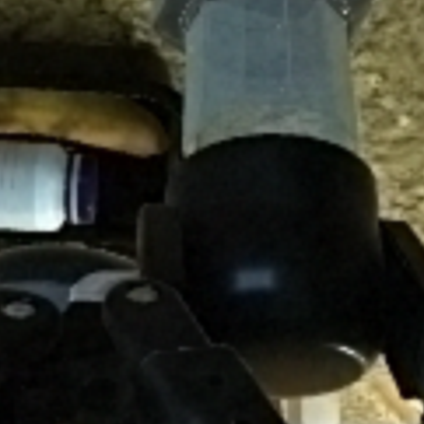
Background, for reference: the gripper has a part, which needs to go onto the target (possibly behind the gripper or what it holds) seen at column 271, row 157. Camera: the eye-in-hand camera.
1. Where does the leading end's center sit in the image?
[271, 193]

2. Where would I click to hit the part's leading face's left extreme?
[167, 195]

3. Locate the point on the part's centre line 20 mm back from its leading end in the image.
[272, 277]

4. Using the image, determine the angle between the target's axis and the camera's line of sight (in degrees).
54.1°

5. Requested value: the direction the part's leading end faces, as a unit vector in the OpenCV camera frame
[0.08, -0.89, 0.44]

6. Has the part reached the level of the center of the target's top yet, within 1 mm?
No

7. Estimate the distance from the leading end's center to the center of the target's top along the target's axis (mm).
10.1 mm

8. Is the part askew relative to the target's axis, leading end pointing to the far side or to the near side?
Near side

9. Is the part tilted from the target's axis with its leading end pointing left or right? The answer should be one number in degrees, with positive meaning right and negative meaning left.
0.3
